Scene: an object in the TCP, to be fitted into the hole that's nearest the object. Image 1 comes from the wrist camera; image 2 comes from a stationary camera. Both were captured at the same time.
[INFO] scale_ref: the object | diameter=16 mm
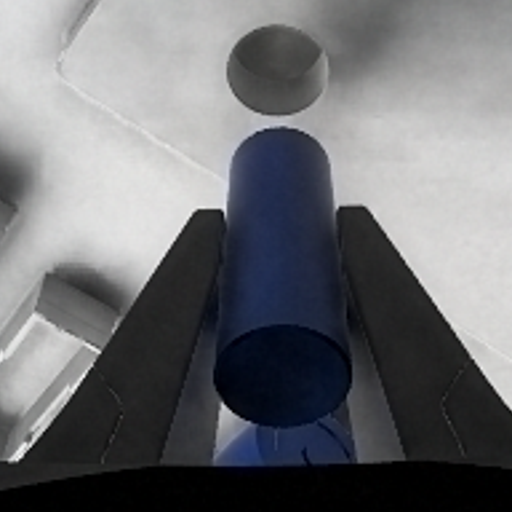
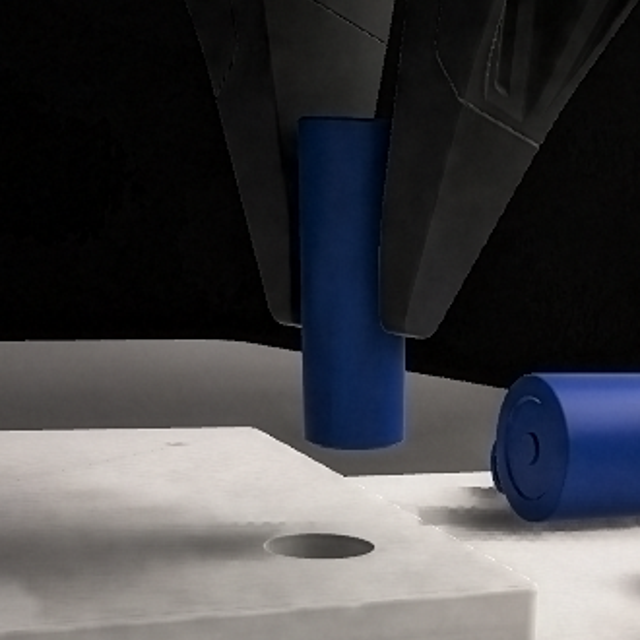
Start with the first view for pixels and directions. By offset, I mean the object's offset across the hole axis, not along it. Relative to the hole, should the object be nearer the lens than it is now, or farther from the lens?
Nearer
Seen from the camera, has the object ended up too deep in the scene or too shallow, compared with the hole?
Too deep
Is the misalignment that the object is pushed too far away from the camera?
Yes
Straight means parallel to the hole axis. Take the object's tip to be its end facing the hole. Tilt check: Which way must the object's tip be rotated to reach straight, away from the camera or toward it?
The tip must be rotated 3° toward the camera.
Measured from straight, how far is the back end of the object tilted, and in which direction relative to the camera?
3°, toward the camera
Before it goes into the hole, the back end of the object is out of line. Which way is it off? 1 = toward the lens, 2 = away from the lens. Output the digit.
1
